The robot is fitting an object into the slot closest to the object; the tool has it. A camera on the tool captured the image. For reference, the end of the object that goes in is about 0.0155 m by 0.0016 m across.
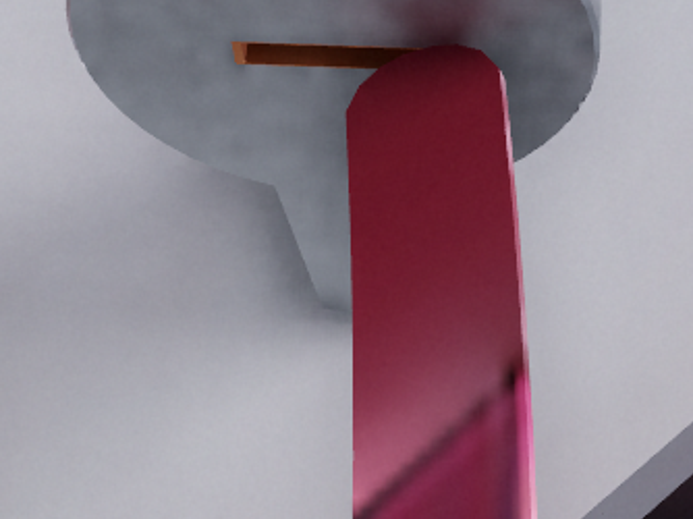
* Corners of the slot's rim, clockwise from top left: (240,42), (422,49), (422,69), (244,63)
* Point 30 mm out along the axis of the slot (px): (301,339)

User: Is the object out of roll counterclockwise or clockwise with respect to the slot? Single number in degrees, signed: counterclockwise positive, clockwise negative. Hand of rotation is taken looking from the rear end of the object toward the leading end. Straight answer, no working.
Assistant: 19

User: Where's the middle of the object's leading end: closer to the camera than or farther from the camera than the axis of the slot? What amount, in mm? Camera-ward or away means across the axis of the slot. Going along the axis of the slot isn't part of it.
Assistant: Closer, 2.4 mm

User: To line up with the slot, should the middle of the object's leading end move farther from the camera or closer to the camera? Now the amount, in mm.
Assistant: Farther, 2.4 mm

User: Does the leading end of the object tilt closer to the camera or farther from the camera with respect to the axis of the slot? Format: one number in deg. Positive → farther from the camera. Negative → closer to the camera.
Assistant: 1

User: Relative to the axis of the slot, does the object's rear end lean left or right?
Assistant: Right

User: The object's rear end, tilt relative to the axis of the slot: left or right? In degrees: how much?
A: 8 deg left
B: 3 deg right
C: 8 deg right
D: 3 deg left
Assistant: B
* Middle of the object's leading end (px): (427,52)
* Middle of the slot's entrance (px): (332,56)
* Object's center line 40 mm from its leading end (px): (427,449)
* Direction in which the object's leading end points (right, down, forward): [0.01, -0.90, 0.44]

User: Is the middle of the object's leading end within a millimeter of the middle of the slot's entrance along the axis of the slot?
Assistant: Yes
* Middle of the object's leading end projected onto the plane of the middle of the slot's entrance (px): (427,50)
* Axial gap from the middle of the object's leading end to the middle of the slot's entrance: 0.3 mm
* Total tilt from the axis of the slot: 3 deg
